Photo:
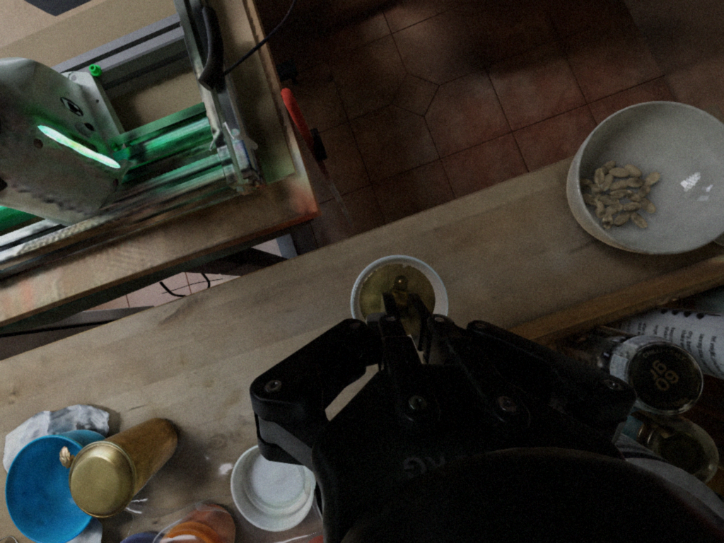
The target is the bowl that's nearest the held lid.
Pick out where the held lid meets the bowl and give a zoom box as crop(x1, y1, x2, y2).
crop(330, 200, 510, 380)
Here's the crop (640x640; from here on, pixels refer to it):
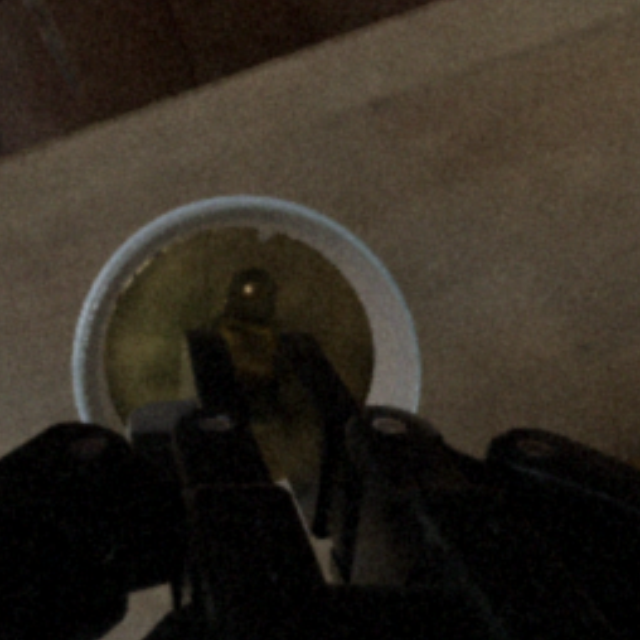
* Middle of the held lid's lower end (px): (236, 358)
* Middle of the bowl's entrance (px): (247, 372)
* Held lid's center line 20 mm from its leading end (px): (243, 385)
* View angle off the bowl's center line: 5 deg
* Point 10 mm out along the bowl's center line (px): (249, 375)

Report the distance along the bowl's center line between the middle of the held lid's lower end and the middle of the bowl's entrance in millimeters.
Hard to tell when looking along the axis: about 17 to 41 mm. A side view would help.
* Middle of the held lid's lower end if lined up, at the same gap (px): (254, 381)
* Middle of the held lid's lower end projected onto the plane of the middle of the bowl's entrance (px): (231, 352)

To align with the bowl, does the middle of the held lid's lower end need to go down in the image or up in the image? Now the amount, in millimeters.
Down, 5.1 mm

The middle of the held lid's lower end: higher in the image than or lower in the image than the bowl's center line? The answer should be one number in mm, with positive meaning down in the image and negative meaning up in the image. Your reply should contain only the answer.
-5.1

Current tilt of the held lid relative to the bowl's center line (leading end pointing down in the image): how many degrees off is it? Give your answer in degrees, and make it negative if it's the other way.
-12

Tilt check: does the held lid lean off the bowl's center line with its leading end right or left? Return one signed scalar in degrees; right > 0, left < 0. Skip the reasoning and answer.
-1
